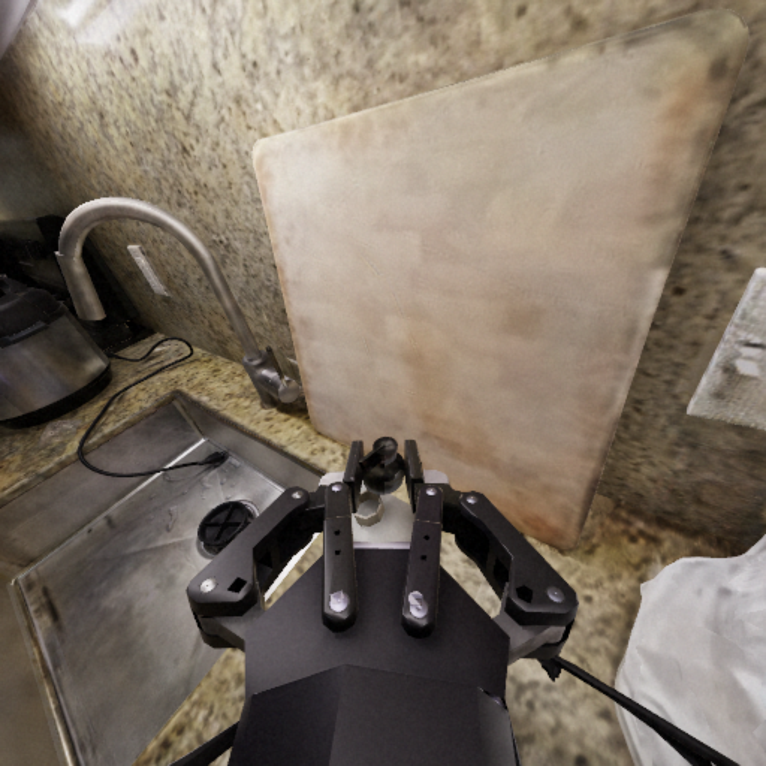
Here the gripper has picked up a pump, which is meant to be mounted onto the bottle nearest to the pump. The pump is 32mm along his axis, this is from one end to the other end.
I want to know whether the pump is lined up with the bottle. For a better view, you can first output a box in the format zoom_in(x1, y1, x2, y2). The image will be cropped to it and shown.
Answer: zoom_in(270, 400, 420, 550)
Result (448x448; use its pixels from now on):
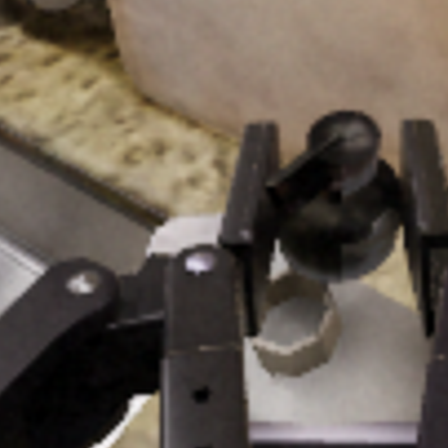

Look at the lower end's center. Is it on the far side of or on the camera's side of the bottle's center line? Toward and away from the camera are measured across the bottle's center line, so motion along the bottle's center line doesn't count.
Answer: far side

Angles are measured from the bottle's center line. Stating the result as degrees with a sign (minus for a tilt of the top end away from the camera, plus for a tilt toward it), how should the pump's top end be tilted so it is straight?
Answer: -4°

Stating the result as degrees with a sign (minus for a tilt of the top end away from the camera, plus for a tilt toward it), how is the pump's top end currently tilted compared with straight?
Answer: +4°

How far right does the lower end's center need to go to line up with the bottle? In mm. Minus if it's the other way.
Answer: -14

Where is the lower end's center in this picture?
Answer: [338, 233]

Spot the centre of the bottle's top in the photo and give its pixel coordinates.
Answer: [288, 308]

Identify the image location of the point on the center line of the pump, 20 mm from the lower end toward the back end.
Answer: [341, 171]

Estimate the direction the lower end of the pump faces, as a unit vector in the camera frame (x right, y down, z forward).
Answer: [-0.03, 0.79, 0.61]

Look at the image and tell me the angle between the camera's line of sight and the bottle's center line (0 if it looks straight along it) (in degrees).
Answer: 34

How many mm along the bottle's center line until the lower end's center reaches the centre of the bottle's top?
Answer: 6 mm

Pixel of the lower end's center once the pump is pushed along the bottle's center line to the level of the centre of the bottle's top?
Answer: [342, 250]

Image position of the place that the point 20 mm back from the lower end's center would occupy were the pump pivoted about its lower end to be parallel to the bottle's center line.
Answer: [321, 171]
